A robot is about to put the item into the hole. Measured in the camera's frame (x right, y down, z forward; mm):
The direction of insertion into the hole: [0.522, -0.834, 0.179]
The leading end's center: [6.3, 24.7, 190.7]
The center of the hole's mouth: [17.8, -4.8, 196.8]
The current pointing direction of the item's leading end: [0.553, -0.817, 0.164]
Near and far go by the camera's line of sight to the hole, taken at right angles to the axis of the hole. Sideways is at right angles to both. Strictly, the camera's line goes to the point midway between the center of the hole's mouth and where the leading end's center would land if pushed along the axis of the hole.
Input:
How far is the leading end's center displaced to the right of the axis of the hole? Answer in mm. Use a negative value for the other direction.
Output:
6.0

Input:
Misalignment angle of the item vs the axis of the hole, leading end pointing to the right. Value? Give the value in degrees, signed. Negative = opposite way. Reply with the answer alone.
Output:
2

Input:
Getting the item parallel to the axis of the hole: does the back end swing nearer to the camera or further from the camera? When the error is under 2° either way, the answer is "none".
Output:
none
